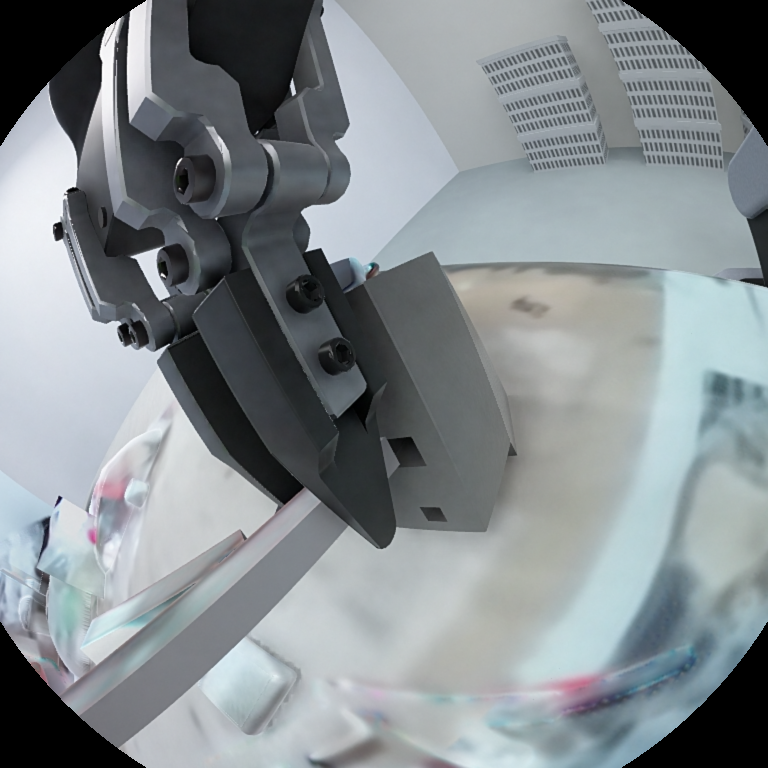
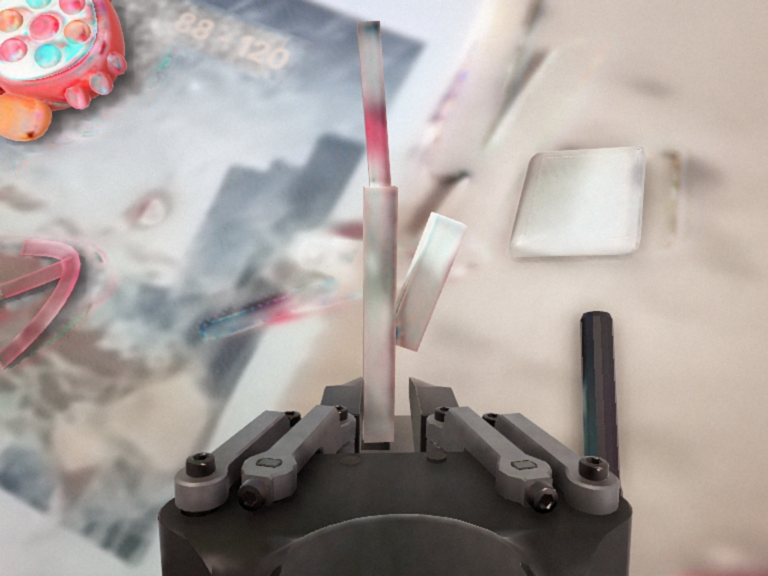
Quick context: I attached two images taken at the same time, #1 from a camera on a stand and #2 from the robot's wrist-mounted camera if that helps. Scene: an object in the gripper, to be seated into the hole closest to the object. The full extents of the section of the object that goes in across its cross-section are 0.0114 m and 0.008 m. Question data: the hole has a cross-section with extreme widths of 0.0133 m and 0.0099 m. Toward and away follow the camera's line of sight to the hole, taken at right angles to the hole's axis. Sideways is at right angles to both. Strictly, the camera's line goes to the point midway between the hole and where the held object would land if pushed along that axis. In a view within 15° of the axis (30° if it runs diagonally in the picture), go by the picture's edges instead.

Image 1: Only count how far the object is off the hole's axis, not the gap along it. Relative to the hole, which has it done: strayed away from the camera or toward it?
toward

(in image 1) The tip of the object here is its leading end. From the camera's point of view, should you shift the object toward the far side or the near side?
The far side

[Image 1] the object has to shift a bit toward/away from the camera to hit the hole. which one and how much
away, 1 mm

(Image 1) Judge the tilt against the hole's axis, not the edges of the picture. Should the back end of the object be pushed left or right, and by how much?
Right, 4.9°

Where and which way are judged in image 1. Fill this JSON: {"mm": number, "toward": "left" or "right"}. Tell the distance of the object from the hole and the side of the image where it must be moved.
{"mm": 5, "toward": "right"}

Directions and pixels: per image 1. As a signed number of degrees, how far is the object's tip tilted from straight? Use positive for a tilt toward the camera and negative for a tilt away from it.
-5.7°

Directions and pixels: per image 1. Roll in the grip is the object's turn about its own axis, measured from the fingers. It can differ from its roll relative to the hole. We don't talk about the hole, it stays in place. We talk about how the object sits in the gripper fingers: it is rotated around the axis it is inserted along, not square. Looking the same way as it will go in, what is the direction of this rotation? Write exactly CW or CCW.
CCW

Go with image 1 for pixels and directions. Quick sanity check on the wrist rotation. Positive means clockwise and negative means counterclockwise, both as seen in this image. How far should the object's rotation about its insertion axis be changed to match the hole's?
4.1°

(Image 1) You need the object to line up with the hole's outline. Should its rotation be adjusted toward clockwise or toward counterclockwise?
It should be adjusted toward clockwise.

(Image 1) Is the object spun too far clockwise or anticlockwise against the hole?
anticlockwise
